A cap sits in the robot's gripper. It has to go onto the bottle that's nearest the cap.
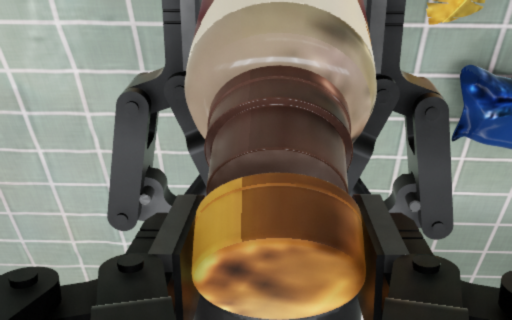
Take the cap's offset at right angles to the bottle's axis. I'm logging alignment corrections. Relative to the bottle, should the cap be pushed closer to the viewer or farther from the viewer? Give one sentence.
It should be pushed closer to the viewer.
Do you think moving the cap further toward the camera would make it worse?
No
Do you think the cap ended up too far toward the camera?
No
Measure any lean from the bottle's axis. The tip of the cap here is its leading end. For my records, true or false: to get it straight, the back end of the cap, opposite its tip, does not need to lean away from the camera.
True
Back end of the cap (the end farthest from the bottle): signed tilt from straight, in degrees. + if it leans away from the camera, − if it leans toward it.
5.0°
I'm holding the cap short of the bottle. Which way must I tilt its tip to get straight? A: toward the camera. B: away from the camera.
B
